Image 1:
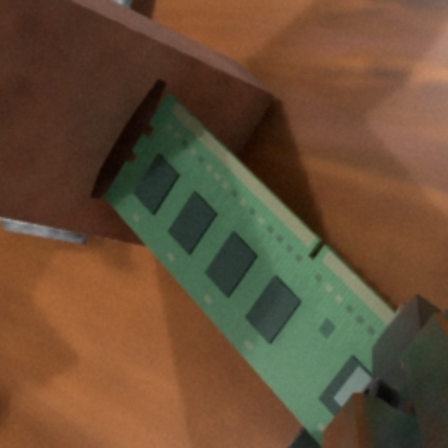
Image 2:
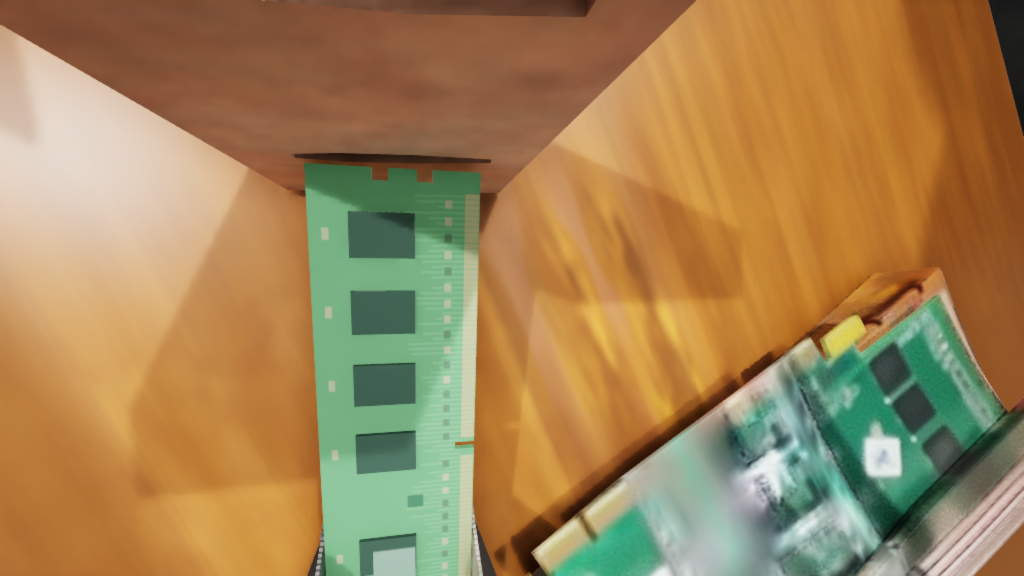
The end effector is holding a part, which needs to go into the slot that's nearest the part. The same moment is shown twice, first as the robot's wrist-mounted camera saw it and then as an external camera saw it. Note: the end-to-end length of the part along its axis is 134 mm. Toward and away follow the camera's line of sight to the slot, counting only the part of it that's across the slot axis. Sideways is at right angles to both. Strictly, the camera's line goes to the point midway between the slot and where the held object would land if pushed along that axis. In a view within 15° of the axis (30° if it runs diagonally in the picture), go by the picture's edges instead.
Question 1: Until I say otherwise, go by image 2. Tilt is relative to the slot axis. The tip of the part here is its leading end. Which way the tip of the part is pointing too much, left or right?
It points too much to the right.
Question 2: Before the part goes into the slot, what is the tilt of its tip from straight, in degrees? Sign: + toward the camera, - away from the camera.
+9°
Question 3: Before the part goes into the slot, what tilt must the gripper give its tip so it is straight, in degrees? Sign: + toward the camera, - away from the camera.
-9°
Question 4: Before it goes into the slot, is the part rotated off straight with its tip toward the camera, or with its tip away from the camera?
It's rotated with its tip toward the camera.
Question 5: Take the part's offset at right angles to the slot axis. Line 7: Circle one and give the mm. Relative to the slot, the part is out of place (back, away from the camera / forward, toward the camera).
Back, away from the camera, 2.0 mm
